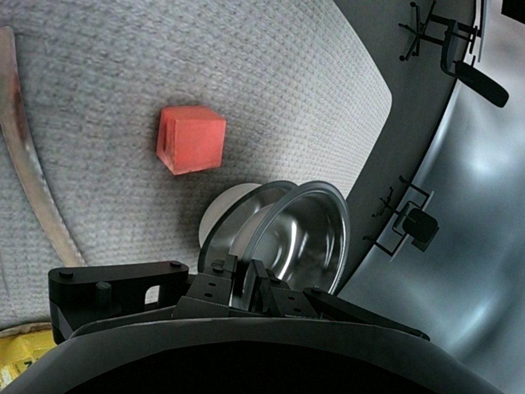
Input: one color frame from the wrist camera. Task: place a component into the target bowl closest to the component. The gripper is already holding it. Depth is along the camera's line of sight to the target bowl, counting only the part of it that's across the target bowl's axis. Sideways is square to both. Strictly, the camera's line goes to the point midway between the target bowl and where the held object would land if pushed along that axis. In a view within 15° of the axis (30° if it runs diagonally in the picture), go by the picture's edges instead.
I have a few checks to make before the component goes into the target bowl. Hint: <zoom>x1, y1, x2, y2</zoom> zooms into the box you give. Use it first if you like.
<zoom>150, 110, 380, 340</zoom>
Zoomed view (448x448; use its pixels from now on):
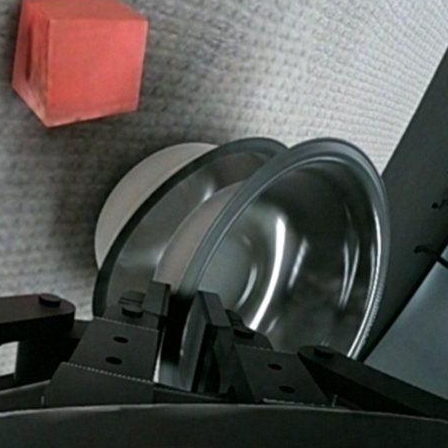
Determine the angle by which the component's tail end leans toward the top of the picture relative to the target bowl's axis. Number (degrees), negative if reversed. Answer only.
14
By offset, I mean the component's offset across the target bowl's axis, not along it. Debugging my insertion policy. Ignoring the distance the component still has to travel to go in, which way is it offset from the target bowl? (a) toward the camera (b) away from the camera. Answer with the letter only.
a
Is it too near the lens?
Yes
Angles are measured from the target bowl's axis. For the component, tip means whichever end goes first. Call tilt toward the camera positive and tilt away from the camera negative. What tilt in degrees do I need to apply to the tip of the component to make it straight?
+16°
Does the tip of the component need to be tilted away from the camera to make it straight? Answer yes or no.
no
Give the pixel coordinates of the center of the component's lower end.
[221, 277]
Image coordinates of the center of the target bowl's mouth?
[207, 254]
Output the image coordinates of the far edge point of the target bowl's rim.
[241, 286]
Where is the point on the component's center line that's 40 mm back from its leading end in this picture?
[293, 311]
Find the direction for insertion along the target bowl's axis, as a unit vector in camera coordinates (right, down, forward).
[-0.65, -0.51, 0.56]
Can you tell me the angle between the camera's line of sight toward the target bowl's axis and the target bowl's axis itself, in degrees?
61 degrees
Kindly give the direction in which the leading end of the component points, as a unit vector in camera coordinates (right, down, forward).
[-0.68, -0.18, 0.71]
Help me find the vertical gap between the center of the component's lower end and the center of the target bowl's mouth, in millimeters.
26 mm
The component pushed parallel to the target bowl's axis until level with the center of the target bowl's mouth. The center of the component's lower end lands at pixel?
[183, 241]
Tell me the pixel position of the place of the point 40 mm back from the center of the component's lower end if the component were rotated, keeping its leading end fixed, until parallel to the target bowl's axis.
[287, 338]
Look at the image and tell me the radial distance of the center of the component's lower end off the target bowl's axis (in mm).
26 mm
